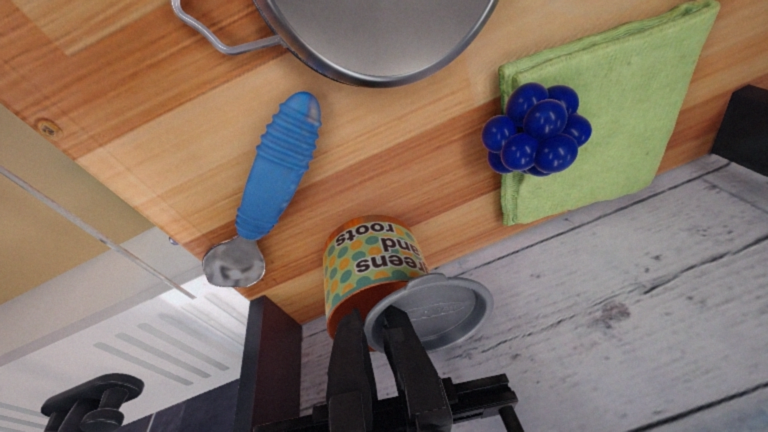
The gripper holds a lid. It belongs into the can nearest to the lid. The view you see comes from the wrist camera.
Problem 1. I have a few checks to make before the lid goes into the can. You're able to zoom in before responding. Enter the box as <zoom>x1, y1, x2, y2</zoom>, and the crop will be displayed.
<zoom>280, 130, 570, 420</zoom>
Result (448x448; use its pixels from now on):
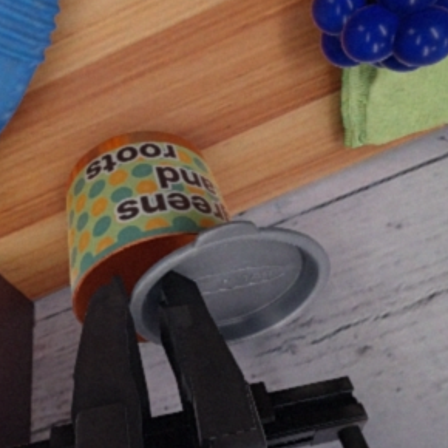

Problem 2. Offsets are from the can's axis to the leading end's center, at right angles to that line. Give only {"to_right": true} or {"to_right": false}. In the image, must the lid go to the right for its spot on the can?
{"to_right": false}

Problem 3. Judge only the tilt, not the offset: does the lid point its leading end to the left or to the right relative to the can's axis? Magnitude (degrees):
1 degree right

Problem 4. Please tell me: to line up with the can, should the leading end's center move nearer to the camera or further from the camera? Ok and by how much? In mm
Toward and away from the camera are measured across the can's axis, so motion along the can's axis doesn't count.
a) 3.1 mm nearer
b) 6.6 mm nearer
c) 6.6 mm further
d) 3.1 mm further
c

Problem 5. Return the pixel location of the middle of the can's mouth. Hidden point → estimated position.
x=164, y=293

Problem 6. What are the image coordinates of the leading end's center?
x=225, y=280

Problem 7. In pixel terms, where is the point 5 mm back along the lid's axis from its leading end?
x=229, y=293

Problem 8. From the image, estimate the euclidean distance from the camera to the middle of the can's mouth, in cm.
16.9 cm

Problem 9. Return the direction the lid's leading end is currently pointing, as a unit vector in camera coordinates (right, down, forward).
[-0.17, -0.63, 0.76]

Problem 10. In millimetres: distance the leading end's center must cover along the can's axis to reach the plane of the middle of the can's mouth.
5.6 mm

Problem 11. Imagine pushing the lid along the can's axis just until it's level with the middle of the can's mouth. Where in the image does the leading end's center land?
x=220, y=266

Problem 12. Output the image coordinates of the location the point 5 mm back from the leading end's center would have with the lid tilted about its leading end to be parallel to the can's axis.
x=230, y=293
